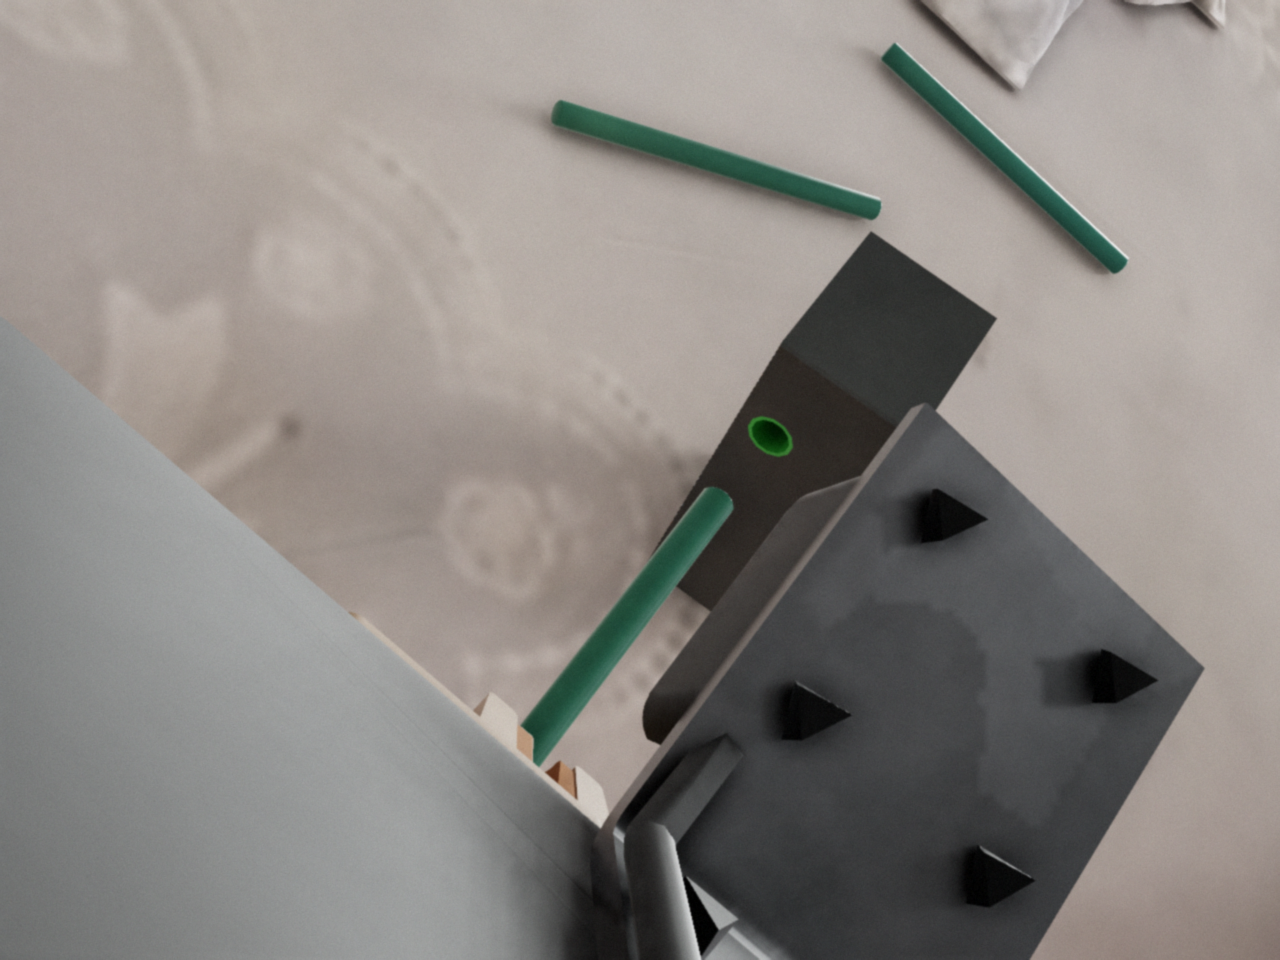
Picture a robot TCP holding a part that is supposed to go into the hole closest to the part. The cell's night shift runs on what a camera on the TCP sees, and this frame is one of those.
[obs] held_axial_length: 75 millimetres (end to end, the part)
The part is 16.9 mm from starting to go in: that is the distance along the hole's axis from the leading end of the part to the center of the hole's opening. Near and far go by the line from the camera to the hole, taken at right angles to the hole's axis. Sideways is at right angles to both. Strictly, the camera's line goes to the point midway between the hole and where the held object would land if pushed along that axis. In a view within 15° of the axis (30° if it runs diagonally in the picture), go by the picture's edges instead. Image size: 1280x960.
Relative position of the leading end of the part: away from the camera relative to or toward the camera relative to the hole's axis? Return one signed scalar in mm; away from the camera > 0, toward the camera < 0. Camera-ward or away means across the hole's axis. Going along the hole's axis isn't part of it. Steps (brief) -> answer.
Leading end at (719, 498), hole at (770, 436)
Gap along the axis ≈ 16.9 mm
Pushed straight in, it lands at (774, 426)
Its miss has a component of 10.8 px toward the camera
Scale that way ≈ 4.48 px/mm
Offset = 10.8 / 4.48 = 2.4 mm
So: -2.4
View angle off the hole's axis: 49 deg
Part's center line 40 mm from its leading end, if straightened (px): (563, 702)
